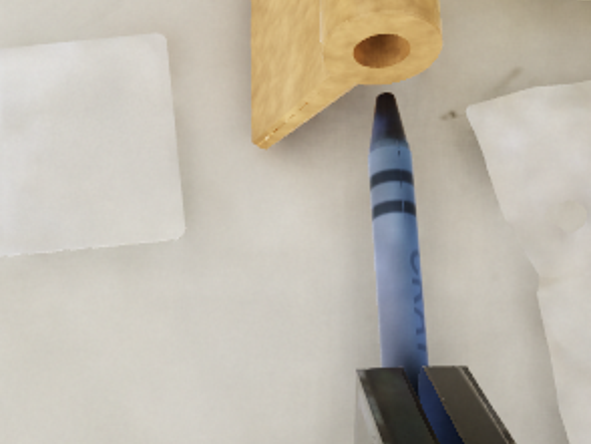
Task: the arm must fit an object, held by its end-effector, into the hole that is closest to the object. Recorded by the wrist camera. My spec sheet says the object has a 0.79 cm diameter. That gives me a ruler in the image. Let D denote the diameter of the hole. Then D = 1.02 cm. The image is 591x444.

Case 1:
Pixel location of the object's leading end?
(385, 96)

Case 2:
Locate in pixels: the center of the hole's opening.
(381, 51)

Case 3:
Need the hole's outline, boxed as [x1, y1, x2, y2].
[352, 33, 410, 68]

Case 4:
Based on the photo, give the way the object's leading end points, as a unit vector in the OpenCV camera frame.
[0.01, -0.94, 0.33]

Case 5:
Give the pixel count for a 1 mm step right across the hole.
5.7

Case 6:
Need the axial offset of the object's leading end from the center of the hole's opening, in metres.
0.004 m

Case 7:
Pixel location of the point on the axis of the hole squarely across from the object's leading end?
(382, 70)

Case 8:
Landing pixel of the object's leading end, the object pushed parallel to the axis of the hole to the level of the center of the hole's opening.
(384, 77)

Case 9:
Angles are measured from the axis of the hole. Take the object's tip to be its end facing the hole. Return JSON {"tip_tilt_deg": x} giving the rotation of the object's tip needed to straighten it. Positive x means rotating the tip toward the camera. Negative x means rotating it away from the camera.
{"tip_tilt_deg": -3}

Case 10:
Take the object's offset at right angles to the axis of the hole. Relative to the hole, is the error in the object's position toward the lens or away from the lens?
Away from the lens

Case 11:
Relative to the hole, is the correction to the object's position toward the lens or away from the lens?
Toward the lens
